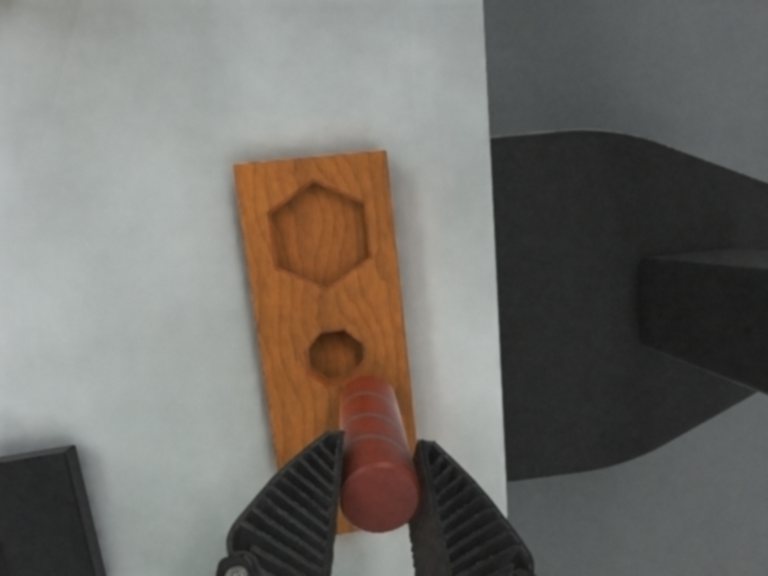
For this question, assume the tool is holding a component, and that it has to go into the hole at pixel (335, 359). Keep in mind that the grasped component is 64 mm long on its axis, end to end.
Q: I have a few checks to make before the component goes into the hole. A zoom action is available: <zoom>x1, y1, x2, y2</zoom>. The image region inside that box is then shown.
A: <zoom>220, 250, 510, 540</zoom>
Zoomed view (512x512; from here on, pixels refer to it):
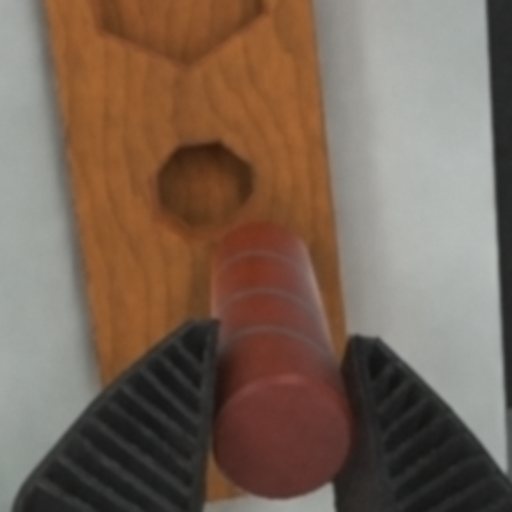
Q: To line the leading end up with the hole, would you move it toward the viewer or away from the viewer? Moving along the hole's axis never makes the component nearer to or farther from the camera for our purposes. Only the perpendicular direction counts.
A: toward
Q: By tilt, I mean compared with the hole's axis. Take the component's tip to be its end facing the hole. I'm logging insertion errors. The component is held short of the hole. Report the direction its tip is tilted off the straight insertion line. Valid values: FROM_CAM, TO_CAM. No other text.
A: TO_CAM
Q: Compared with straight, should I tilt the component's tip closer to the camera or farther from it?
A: Farther from the camera.
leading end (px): (260, 265)
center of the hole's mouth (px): (204, 193)
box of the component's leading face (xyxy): [211, 219, 309, 309]
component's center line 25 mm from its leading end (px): (267, 318)
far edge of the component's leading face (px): (262, 309)
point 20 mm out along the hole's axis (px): (203, 217)
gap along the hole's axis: 12.6 mm
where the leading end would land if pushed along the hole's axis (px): (257, 247)
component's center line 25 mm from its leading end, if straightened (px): (267, 308)
